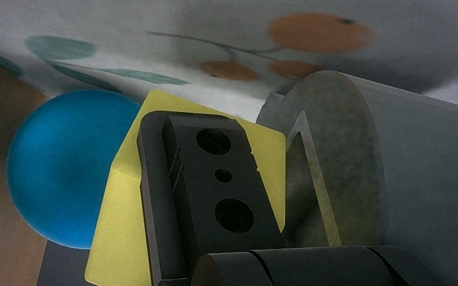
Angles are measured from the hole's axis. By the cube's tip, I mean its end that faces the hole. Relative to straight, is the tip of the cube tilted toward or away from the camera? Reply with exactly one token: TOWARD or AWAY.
TOWARD
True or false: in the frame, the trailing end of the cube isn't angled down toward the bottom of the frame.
True
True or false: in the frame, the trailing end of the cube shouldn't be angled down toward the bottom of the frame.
False
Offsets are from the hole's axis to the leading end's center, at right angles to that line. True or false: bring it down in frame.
True
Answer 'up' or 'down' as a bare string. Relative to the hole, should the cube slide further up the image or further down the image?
down
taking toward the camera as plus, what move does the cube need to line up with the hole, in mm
+4.4 mm
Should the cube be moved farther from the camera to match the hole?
No
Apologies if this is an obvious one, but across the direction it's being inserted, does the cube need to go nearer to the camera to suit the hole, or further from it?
nearer
